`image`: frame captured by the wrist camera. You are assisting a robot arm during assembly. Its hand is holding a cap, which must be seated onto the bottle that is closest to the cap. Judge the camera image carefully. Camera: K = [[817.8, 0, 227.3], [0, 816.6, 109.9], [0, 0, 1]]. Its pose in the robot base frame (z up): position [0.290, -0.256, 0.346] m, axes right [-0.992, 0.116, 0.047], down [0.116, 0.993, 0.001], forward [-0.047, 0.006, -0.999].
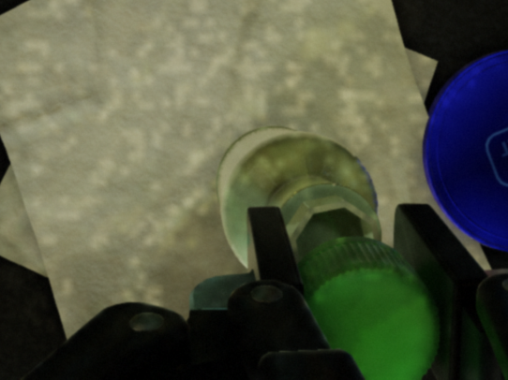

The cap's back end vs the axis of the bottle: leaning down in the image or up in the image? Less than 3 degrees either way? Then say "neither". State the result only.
Down
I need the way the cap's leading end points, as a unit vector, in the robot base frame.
[-0.02, -0.15, -0.99]
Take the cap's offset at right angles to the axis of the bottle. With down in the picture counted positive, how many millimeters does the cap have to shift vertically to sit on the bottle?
-6.1 mm
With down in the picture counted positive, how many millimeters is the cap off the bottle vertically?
6.1 mm
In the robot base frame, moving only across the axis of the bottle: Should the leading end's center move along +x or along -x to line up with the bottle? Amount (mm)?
-x, 2.1 mm
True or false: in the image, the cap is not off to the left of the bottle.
False
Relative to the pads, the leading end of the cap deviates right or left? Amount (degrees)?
Right, 1 degree
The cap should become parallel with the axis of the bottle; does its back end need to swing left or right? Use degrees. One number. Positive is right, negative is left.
0
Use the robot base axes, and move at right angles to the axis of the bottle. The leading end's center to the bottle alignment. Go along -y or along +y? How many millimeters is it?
-y, 5.9 mm
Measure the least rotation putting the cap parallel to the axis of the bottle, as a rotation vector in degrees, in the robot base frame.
[9, -1, 0]
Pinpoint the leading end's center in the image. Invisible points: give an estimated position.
(351, 301)
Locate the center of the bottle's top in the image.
(336, 248)
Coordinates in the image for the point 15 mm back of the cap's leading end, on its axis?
(368, 335)
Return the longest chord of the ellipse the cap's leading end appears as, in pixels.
137 px
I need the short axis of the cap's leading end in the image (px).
128 px
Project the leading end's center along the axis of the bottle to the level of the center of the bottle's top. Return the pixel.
(330, 276)
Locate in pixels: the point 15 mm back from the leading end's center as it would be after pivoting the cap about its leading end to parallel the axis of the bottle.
(368, 322)
